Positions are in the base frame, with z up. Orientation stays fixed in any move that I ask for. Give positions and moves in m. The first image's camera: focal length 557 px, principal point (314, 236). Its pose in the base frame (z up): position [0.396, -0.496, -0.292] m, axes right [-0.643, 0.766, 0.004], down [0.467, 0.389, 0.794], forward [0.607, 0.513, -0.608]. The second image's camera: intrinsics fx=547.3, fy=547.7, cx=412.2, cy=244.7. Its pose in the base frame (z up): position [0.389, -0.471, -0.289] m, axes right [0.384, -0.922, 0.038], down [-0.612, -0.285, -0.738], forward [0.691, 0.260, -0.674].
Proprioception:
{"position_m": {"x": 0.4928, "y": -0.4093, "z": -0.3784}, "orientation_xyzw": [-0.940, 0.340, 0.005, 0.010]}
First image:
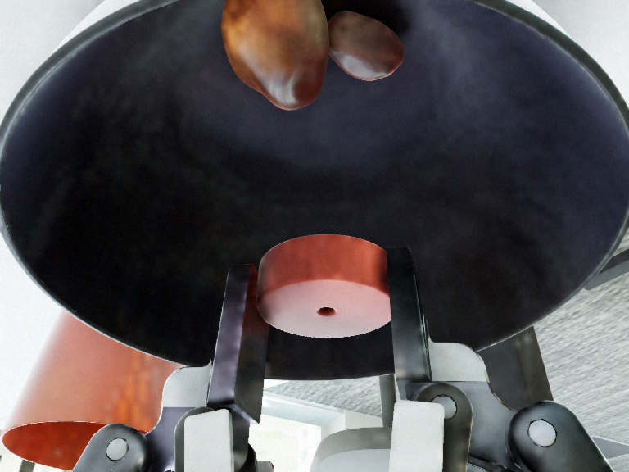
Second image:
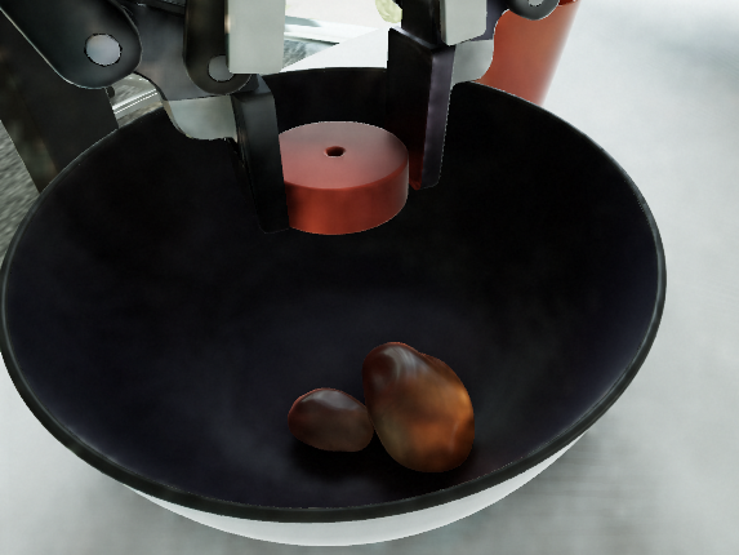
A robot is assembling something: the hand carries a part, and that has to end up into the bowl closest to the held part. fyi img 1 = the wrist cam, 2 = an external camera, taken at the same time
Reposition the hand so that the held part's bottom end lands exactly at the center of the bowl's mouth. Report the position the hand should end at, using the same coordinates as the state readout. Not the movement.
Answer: {"x": 0.4947, "y": -0.4108, "z": -0.3824}
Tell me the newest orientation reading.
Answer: [-0.940, 0.340, 0.005, 0.010]
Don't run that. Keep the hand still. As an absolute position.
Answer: {"x": 0.4928, "y": -0.4093, "z": -0.3784}
